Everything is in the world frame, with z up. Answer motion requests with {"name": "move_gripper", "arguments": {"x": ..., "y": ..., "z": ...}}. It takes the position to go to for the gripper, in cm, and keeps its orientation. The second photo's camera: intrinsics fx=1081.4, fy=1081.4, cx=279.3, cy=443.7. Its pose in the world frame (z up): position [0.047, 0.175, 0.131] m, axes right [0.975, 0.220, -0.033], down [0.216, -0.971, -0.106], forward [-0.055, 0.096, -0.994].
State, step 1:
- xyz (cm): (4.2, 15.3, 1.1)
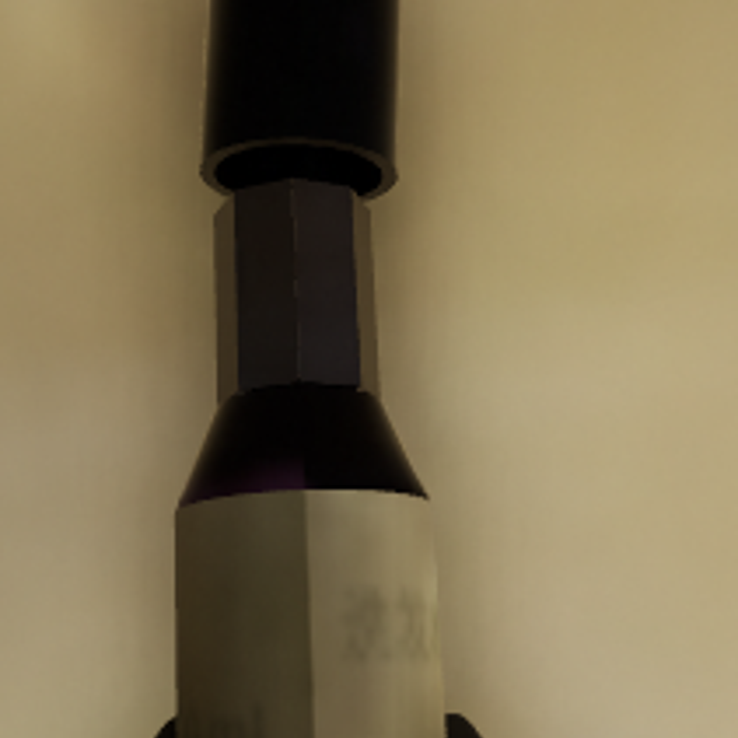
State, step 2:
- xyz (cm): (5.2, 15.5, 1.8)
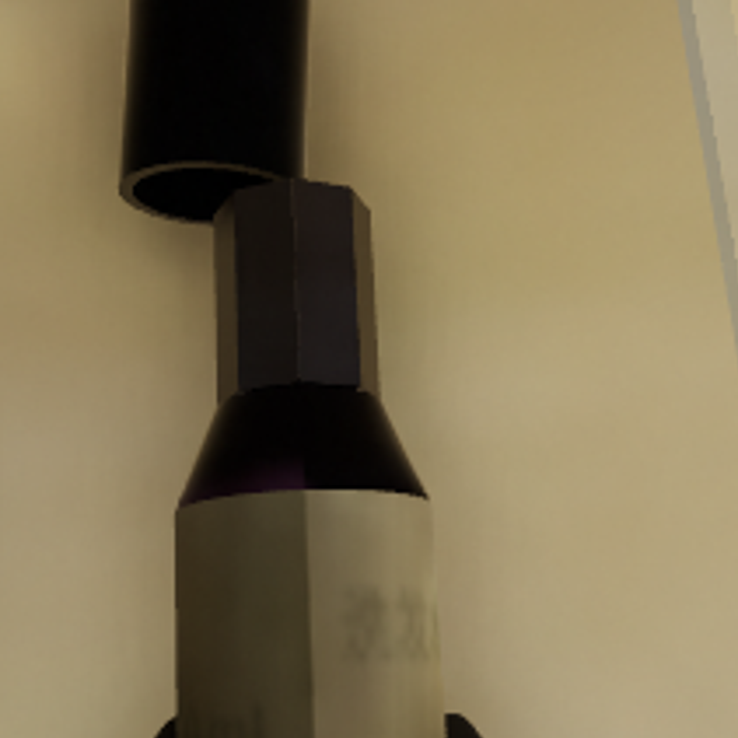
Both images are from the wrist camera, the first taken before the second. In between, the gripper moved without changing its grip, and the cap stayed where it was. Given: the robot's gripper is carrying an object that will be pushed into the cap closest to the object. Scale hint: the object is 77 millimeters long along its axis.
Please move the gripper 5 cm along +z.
{"name": "move_gripper", "arguments": {"x": 5.2, "y": 15.5, "z": 6.8}}
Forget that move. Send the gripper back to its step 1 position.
{"name": "move_gripper", "arguments": {"x": 4.2, "y": 15.3, "z": 1.1}}
